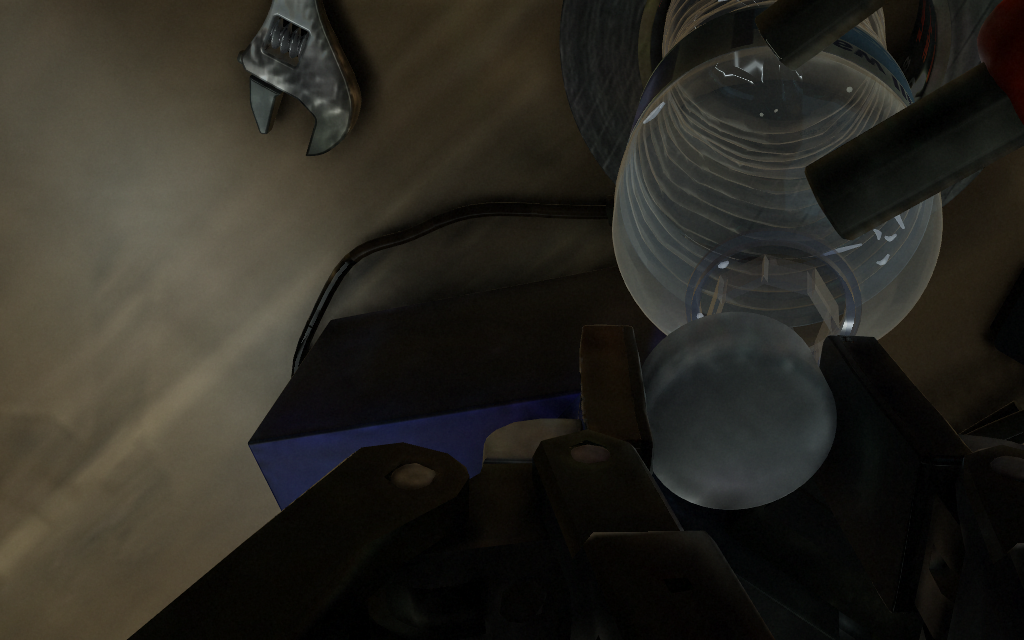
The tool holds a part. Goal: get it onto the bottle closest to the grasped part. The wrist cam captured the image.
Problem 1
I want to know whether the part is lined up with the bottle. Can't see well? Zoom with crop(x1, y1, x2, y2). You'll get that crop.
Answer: crop(594, 190, 1024, 620)
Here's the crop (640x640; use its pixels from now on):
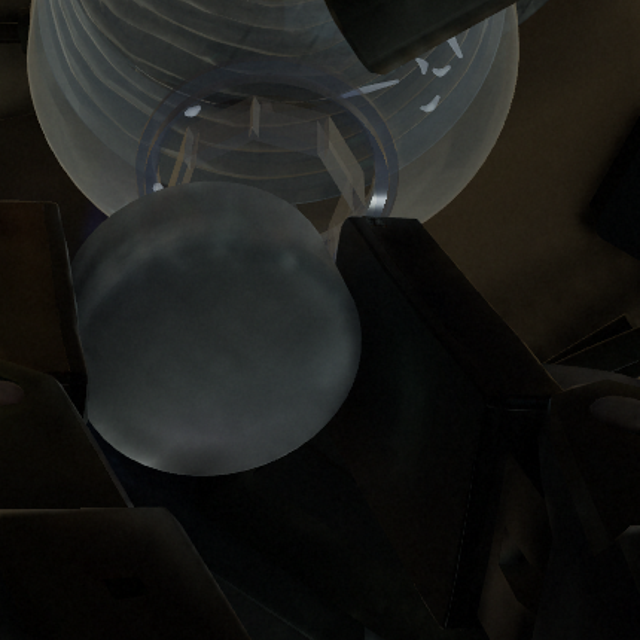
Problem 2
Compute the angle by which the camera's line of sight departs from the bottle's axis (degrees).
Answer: 30.5°
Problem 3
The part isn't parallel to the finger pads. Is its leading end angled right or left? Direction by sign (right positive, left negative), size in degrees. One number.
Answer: -0.6
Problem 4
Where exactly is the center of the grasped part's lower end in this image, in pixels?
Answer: [196, 302]
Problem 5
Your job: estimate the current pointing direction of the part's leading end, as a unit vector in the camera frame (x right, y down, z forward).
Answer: [0.00, -0.51, 0.86]
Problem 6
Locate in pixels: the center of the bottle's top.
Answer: [262, 214]
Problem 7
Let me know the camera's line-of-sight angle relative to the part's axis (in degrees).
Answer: 35.4°
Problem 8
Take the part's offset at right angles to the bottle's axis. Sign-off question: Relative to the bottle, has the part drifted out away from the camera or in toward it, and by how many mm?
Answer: In toward the camera, 6.1 mm
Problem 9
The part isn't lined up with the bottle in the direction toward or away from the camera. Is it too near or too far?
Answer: Too near
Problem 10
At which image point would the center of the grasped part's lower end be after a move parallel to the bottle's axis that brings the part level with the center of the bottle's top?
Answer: [210, 162]
